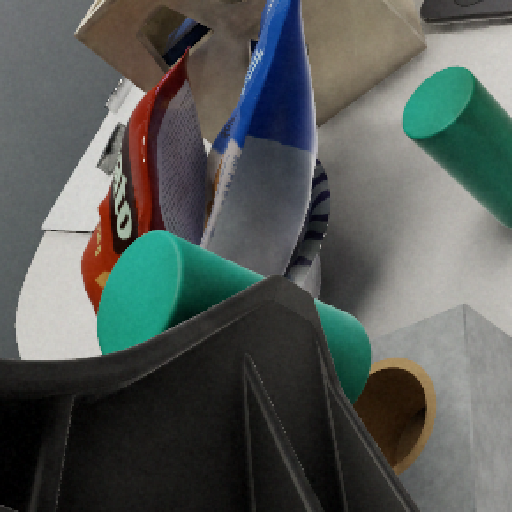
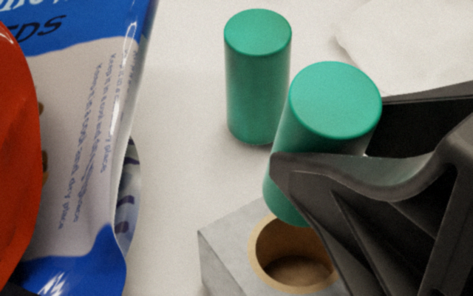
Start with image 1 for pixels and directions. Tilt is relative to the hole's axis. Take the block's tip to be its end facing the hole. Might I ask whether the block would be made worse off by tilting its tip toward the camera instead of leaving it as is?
No

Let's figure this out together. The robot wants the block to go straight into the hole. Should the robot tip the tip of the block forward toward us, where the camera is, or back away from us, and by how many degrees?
Forward toward us, 8 degrees.

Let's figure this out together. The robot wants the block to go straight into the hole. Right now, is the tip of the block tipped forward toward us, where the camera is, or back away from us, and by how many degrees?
Back away from us, 8 degrees.

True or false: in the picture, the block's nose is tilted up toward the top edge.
True

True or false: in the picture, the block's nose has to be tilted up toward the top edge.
False

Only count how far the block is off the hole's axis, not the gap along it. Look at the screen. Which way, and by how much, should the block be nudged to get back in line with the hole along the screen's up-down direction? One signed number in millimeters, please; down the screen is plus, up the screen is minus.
+7 mm

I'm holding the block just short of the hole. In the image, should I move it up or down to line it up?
down
